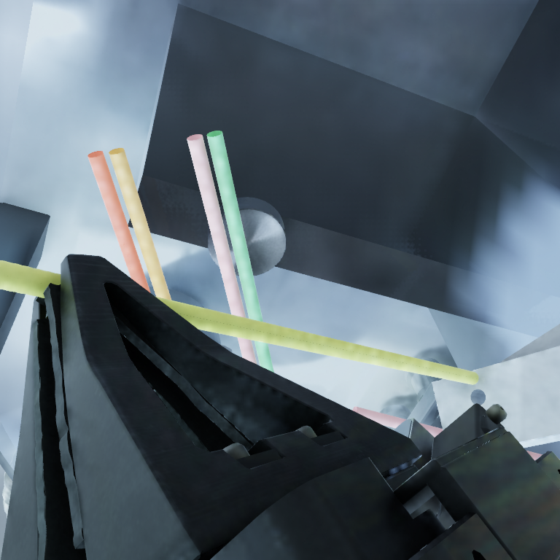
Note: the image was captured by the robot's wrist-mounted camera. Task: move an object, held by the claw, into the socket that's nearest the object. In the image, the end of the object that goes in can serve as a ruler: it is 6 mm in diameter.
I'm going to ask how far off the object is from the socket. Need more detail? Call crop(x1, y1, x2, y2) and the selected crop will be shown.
crop(410, 330, 510, 430)
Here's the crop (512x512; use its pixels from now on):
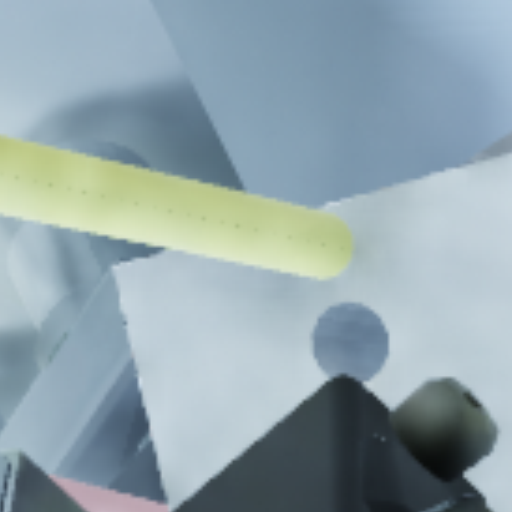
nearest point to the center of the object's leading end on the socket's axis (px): (328, 340)
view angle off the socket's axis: 25°
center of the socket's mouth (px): (350, 343)
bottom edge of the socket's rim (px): (345, 384)
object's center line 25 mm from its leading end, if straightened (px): (187, 220)
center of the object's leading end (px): (321, 245)
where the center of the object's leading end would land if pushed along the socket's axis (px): (343, 248)
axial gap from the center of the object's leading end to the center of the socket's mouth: 4.4 mm
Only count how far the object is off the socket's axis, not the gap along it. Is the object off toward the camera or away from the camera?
away from the camera
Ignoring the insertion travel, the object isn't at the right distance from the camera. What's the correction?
Bring it closer to the camera.
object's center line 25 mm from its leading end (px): (186, 215)
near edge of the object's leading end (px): (353, 249)
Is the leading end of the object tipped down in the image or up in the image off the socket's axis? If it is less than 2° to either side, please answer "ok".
ok
